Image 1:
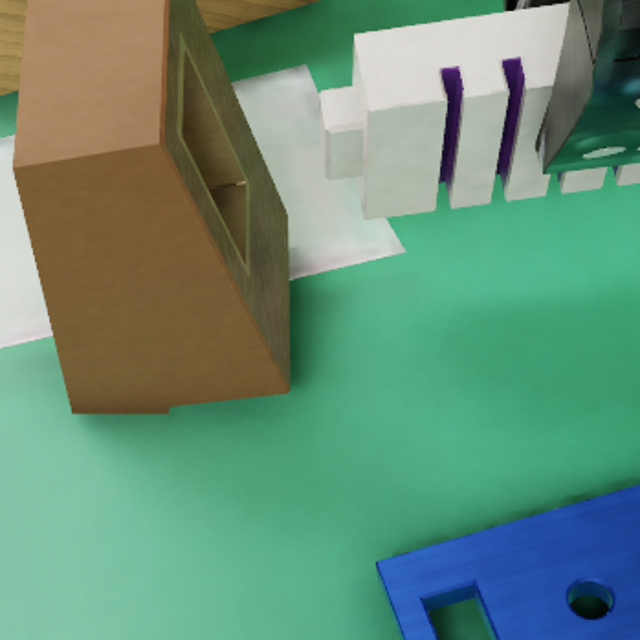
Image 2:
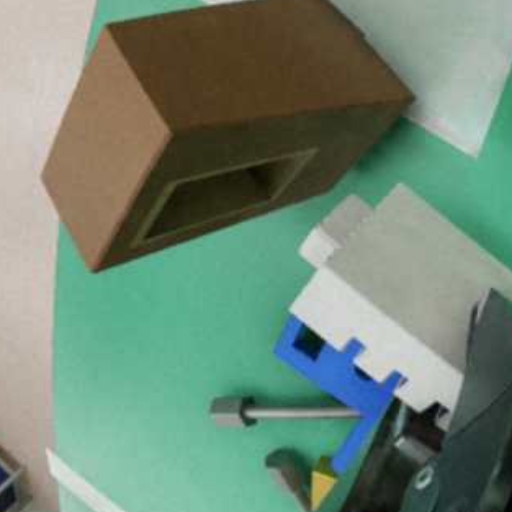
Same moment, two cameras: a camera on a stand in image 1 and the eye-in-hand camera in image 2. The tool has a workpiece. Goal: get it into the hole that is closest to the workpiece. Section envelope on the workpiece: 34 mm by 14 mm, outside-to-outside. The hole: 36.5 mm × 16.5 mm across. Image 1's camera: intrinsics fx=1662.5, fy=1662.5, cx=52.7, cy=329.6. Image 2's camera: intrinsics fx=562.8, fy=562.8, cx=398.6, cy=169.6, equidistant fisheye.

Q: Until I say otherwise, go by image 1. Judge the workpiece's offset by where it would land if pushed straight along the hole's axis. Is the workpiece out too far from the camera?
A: Yes
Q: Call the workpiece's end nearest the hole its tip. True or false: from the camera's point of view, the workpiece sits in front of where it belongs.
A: False
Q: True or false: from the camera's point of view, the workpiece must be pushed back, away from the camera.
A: False
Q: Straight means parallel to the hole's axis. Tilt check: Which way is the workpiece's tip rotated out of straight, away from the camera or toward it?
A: The tip is rotated 13° toward the camera.
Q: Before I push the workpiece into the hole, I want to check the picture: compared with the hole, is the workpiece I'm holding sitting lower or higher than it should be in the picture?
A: higher
